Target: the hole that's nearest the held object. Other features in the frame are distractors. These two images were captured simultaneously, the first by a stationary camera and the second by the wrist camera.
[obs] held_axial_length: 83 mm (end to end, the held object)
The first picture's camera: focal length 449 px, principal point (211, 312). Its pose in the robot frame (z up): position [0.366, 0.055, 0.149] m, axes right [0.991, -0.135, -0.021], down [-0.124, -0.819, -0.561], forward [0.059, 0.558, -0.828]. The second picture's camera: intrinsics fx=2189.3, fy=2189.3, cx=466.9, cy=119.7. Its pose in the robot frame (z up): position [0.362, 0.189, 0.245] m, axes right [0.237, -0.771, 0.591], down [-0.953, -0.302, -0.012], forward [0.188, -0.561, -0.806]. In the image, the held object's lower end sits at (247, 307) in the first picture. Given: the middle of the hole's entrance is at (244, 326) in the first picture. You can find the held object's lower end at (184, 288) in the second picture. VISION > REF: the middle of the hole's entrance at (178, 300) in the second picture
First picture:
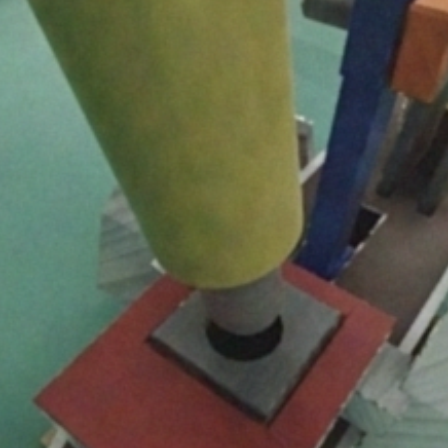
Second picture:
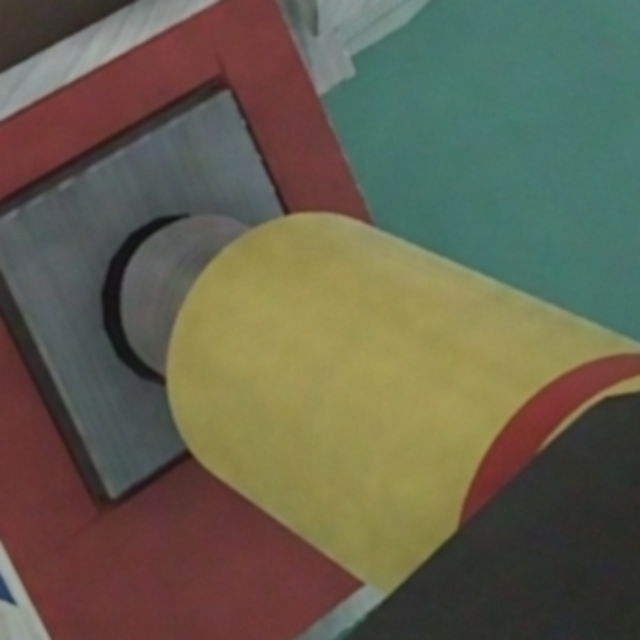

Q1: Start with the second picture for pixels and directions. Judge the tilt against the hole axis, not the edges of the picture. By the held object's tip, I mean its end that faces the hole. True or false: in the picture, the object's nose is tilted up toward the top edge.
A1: True

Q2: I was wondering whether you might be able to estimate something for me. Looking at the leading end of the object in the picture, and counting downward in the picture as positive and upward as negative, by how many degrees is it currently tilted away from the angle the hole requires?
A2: -11°

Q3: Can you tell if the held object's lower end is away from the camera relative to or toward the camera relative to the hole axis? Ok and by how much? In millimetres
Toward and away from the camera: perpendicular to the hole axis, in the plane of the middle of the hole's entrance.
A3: Toward, 2 mm

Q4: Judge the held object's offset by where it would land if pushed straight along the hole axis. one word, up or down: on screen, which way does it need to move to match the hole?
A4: down

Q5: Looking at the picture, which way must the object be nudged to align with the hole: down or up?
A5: Down

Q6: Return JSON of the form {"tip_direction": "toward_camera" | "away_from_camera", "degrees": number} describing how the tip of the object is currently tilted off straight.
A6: {"tip_direction": "away_from_camera", "degrees": 3}

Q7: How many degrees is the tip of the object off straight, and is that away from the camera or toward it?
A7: 3°, away from the camera
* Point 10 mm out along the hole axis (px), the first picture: (246, 295)
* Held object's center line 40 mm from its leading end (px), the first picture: (192, 108)
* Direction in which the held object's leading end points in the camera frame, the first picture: [0.22, 0.54, 0.81]
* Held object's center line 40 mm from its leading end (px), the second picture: (425, 425)
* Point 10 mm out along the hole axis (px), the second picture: (237, 307)
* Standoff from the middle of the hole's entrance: 4 mm
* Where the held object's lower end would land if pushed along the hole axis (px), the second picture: (163, 286)
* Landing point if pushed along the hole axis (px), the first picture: (246, 318)
